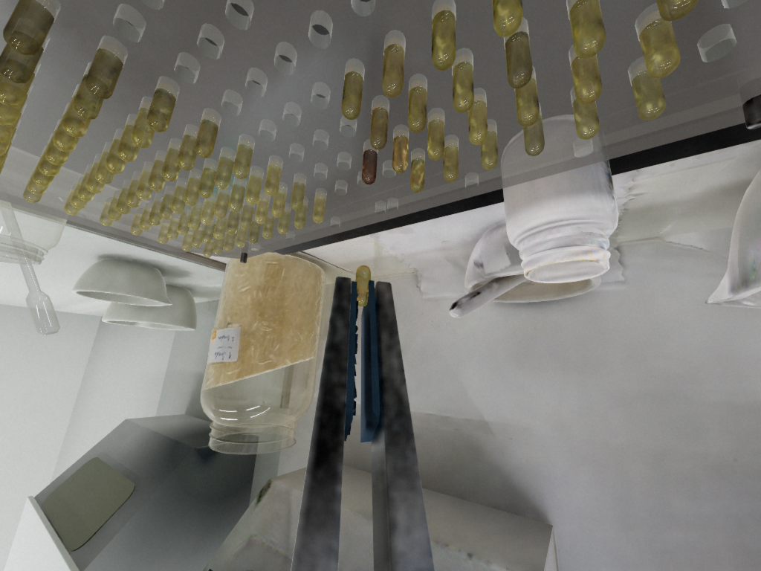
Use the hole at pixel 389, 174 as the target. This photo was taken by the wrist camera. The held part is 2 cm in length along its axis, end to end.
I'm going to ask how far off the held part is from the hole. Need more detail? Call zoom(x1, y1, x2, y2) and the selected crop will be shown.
zoom(290, 110, 520, 340)
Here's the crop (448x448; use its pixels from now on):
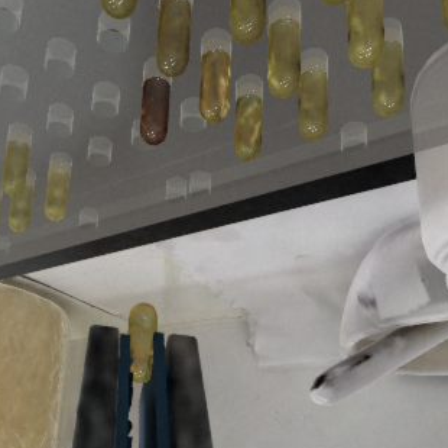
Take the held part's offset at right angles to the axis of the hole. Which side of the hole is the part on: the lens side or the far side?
the lens side
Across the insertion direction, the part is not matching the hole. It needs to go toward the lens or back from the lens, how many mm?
Back from the lens, 4.7 mm.
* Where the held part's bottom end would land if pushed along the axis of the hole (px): (157,109)
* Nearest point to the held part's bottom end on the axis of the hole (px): (183,315)
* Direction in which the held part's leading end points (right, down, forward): [-0.01, -0.78, 0.62]
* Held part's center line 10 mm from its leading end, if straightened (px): (140,350)
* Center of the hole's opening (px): (192,124)
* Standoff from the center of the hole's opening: 49.4 mm
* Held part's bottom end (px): (143,305)
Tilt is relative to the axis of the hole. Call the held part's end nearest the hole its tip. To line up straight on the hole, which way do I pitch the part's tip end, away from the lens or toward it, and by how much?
Toward the lens, 23°
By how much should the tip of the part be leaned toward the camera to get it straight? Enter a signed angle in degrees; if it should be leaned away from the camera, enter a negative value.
23°
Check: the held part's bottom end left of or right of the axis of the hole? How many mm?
8.8 mm left
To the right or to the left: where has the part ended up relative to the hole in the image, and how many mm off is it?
To the left, 8.8 mm
